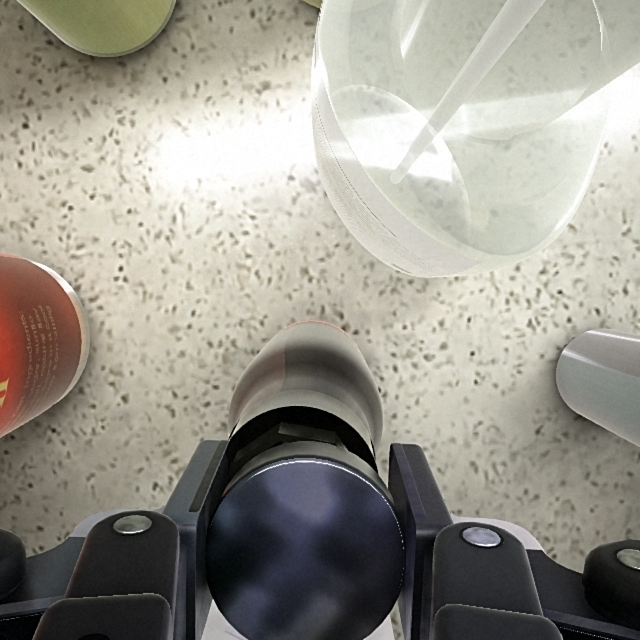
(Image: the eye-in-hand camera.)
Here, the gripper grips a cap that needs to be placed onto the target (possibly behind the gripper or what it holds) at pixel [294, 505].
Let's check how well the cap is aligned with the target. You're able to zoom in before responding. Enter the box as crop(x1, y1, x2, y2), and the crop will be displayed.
crop(120, 280, 480, 640)
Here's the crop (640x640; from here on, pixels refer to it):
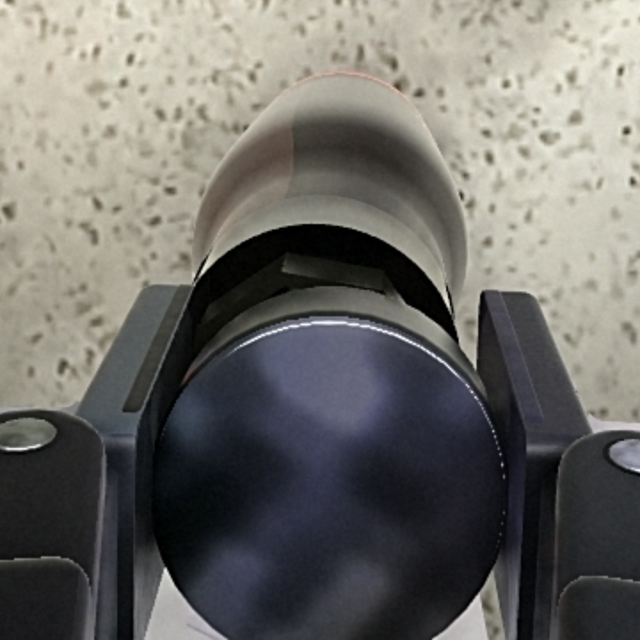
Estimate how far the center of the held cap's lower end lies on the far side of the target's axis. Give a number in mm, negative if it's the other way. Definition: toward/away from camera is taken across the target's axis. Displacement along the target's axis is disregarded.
3.3
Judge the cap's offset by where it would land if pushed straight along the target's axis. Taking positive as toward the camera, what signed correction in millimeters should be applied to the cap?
+3.3 mm
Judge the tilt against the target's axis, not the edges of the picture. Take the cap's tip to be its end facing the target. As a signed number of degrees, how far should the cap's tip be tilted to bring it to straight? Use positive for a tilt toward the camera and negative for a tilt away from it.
+3°
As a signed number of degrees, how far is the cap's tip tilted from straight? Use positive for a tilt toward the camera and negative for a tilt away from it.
-3°
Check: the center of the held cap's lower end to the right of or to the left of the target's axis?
Right
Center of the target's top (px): (310, 401)
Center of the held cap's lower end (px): (332, 446)
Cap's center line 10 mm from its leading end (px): (329, 485)
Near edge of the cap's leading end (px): (348, 284)
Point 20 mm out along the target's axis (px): (299, 487)
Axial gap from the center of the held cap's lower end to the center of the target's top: 2.9 mm
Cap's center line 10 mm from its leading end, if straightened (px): (329, 490)
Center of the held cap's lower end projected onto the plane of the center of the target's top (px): (333, 435)
